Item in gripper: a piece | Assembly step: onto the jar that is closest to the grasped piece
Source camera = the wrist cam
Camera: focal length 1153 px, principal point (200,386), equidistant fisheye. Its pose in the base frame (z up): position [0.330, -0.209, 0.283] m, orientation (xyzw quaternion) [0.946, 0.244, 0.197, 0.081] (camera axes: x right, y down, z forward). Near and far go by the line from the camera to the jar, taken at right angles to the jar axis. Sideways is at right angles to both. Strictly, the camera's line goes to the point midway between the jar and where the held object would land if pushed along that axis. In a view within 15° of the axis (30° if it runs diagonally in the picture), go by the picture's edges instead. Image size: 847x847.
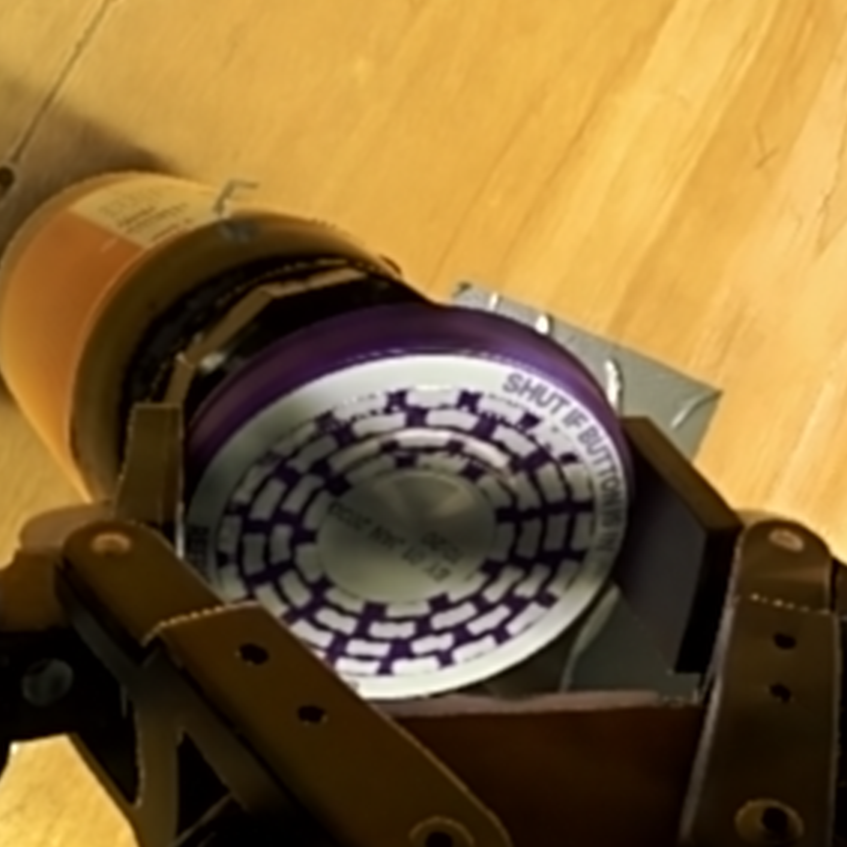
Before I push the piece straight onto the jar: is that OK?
Not yet. Swing the piece's tail end 26° toward the top of the picture and 4° to the far side, pivoting on its leading end. Then guide it straight on.

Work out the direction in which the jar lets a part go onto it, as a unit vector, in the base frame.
[0.00, 0.00, -1.00]

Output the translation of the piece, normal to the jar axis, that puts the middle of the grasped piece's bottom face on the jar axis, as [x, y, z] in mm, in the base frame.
[0.3, -0.2, 0.0]

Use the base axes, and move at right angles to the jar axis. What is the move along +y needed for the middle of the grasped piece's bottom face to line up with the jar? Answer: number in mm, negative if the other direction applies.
-0.2

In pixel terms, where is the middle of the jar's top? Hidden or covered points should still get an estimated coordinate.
(341,466)

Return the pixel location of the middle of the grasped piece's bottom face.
(399,505)

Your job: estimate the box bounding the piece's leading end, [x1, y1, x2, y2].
[165, 300, 622, 664]

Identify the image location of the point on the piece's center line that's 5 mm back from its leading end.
(404,528)

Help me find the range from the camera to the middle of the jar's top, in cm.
18.2 cm

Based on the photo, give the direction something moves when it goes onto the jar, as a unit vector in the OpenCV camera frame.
[-0.33, -0.25, 0.91]

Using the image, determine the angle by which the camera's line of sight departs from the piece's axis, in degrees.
41°

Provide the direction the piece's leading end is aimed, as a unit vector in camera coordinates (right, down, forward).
[-0.01, -0.55, 0.83]

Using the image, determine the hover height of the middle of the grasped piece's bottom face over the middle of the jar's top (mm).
19.1 mm

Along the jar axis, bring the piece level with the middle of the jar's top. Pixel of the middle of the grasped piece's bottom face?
(341,464)

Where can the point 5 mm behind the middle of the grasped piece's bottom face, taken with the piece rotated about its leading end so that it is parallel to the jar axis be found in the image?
(416,517)
